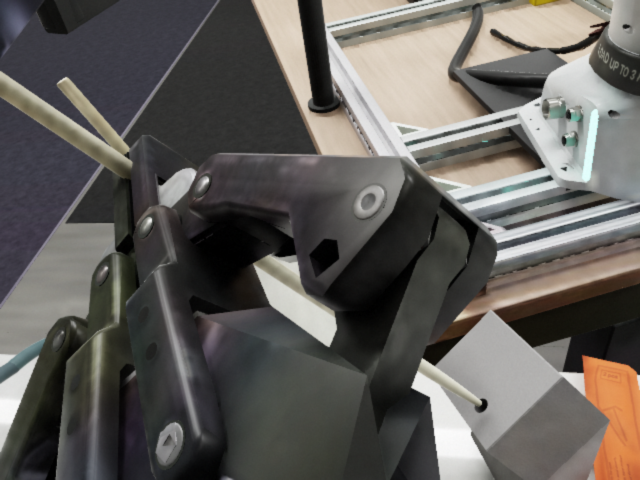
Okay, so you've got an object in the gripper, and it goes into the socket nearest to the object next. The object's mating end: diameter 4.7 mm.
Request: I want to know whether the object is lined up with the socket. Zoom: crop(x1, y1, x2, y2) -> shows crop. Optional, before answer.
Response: crop(420, 360, 520, 460)
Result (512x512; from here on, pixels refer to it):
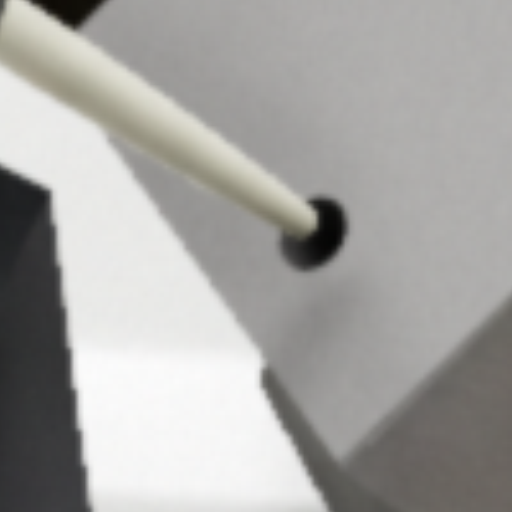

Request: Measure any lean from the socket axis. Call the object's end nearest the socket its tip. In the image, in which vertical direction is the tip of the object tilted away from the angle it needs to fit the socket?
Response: Up

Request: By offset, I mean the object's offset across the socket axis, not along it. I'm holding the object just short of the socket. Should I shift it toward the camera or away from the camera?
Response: I should shift it away from the camera.

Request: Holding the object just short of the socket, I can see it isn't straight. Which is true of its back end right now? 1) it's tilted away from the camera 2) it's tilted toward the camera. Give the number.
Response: 2
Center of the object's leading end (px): (305, 224)
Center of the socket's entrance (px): (312, 233)
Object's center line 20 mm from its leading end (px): (158, 126)
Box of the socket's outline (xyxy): [278, 196, 347, 271]
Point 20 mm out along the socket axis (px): (164, 113)
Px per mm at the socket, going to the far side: 9.3
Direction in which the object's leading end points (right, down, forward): [0.70, 0.52, 0.49]
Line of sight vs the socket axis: 45°
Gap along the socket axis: 5.1 mm
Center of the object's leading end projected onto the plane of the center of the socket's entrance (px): (342, 254)
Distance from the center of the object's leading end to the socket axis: 3.9 mm
